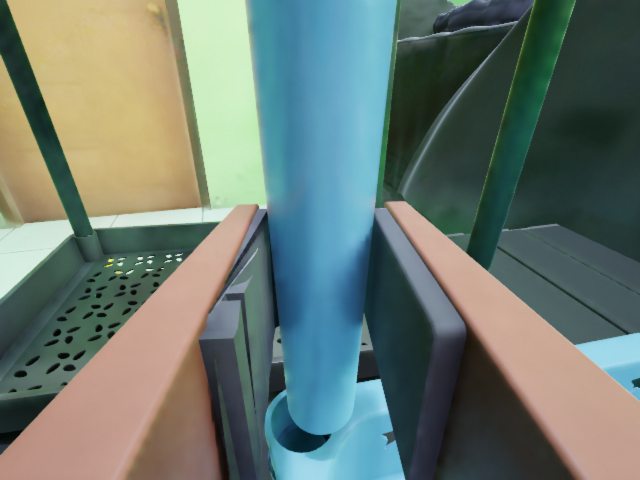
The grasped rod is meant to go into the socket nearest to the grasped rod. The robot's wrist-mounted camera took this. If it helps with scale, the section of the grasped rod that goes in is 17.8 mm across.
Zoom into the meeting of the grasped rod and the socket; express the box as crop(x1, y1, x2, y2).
crop(200, 120, 560, 480)
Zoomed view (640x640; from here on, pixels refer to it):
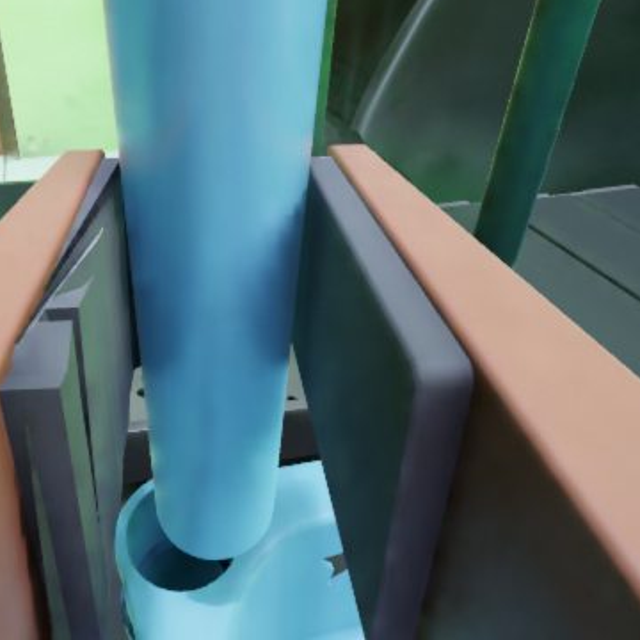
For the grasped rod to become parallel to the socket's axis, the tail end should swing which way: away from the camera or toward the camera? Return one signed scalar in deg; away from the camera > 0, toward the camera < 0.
0
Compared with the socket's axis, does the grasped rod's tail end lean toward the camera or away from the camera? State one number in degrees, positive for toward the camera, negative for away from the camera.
0
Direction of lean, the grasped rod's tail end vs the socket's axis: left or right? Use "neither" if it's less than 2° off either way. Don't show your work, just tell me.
neither
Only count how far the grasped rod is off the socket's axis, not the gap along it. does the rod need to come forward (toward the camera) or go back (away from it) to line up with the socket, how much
back, 5.0 mm
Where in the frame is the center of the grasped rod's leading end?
[214, 504]
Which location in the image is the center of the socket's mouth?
[183, 529]
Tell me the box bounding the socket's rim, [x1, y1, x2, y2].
[125, 478, 239, 590]
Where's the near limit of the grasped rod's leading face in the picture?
[216, 564]
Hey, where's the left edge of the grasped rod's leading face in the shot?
[156, 506]
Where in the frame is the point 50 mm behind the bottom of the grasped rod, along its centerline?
[214, 215]
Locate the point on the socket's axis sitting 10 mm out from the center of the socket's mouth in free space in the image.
[182, 492]
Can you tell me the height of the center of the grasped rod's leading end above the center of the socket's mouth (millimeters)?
14.2 mm
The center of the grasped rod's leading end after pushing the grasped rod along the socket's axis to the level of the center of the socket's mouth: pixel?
[213, 559]
